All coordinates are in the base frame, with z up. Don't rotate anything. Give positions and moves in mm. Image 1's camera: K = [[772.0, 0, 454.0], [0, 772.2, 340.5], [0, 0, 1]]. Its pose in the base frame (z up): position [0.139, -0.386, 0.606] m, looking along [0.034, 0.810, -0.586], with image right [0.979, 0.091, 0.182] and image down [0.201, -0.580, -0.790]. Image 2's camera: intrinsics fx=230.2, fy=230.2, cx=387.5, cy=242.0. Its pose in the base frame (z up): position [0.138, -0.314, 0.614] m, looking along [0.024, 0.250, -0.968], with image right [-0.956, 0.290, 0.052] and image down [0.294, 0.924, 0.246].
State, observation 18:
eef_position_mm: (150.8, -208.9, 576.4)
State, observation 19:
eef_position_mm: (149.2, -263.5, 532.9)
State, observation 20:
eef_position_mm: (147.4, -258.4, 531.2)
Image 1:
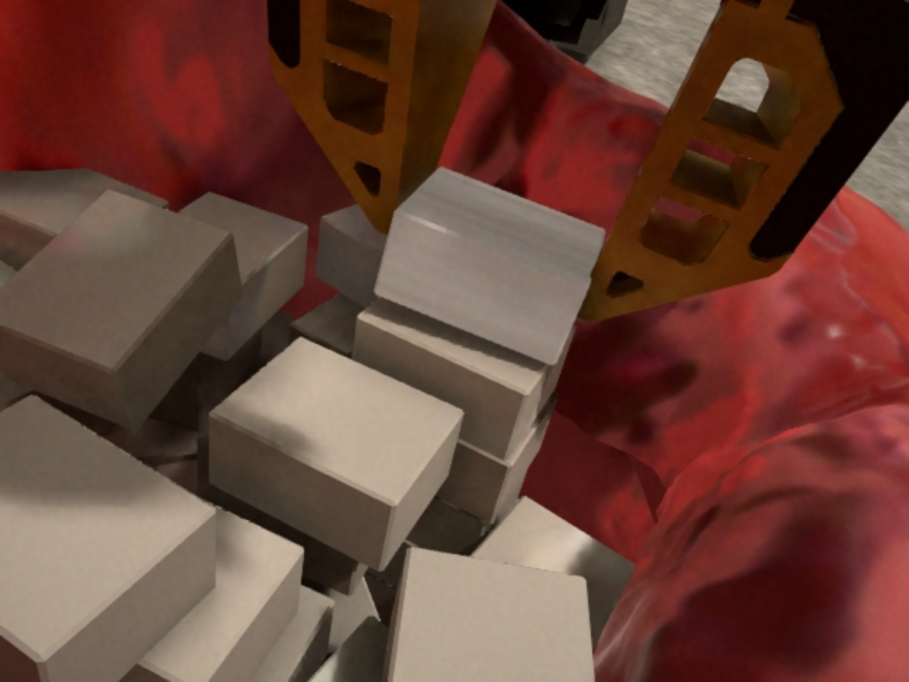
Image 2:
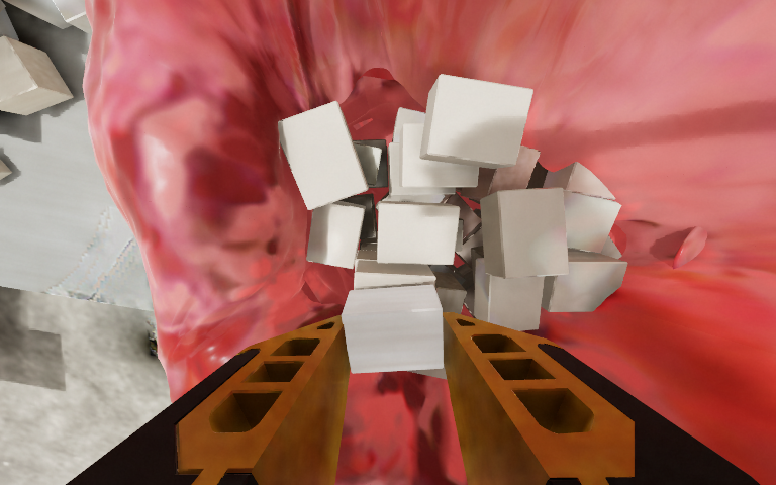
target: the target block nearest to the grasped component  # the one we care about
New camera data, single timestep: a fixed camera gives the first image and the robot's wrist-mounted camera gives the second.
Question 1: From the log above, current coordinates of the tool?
(147.4, -258.4, 531.2)
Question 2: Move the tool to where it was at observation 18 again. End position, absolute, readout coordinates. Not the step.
(150.8, -208.9, 576.4)
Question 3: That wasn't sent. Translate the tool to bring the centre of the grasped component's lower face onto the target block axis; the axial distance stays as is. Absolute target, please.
(146.3, -262.2, 531.2)
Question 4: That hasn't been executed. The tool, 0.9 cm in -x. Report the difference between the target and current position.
(-9.0, 0.0, 0.0)
